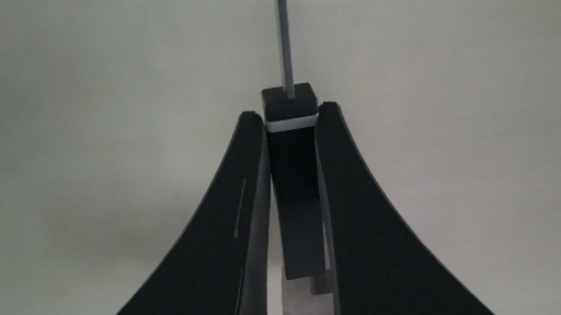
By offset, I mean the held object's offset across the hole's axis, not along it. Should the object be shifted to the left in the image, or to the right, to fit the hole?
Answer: It should be shifted to the right.
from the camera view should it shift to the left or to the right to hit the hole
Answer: to the right
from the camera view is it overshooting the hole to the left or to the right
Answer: to the left
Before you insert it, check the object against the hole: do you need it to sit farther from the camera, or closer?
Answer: Farther
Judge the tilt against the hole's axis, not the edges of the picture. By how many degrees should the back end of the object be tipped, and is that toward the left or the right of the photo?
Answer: 6°, toward the left.
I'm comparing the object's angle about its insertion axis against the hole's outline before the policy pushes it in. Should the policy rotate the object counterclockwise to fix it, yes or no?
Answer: No.
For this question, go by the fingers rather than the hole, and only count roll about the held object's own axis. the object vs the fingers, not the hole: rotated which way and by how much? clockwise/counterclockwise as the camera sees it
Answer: counterclockwise, 11°
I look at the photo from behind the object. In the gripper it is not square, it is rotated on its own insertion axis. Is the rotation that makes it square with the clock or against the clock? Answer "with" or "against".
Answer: with
